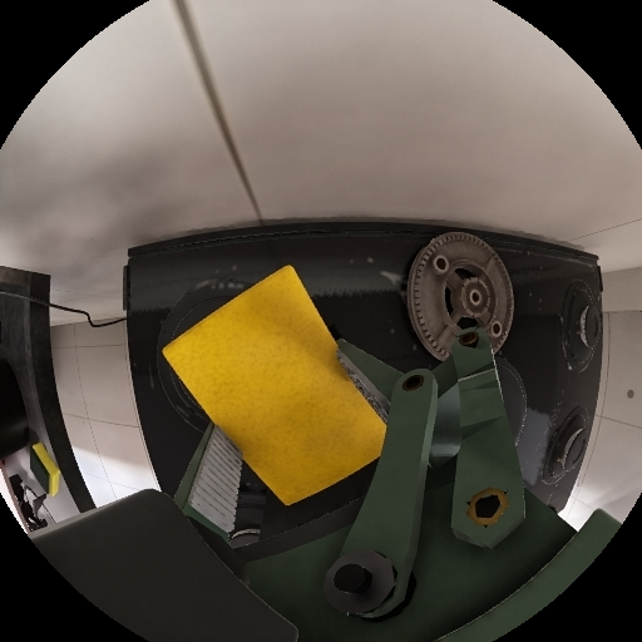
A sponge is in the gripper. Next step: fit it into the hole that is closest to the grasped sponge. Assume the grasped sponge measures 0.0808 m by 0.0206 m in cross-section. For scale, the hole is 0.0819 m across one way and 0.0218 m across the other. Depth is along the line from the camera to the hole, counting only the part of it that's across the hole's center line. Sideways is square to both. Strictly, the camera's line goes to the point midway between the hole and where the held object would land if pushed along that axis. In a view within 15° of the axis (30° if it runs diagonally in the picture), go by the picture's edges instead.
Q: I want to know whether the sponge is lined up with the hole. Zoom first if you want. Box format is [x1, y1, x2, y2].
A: [160, 280, 520, 640]
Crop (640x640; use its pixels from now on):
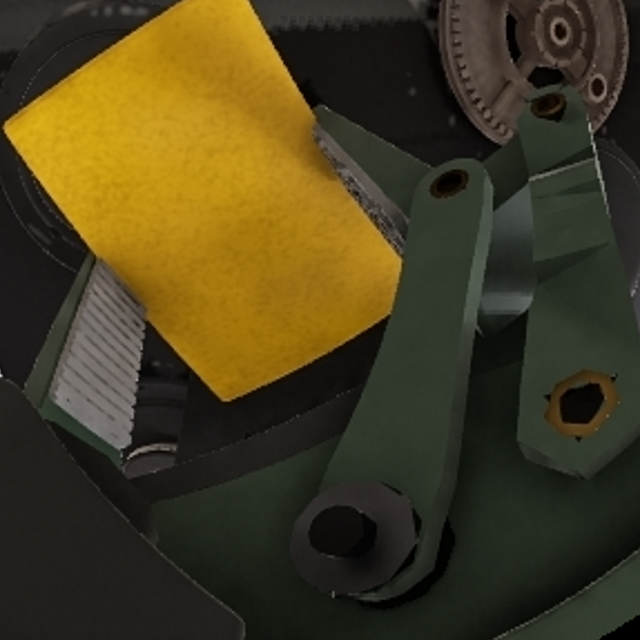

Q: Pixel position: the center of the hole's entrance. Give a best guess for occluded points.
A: (339, 404)

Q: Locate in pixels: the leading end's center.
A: (318, 339)

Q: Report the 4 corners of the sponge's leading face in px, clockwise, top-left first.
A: (223, 371), (405, 267), (426, 292), (224, 406)

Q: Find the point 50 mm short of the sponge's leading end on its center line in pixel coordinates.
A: (238, 238)

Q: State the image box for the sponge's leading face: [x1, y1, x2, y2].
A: [223, 267, 426, 406]

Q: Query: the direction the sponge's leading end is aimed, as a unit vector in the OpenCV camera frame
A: [0.52, 0.85, 0.12]

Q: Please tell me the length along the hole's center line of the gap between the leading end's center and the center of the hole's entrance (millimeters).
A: 25 mm

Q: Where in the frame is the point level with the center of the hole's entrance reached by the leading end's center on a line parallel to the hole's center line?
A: (353, 380)

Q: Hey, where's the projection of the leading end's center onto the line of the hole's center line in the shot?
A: (302, 365)

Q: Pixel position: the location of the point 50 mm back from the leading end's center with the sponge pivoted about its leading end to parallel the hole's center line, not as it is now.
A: (235, 234)

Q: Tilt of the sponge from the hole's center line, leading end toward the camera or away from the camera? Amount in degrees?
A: Away, 5.1 degrees

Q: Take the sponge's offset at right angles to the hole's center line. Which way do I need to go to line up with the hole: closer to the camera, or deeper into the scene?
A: Closer to the camera.
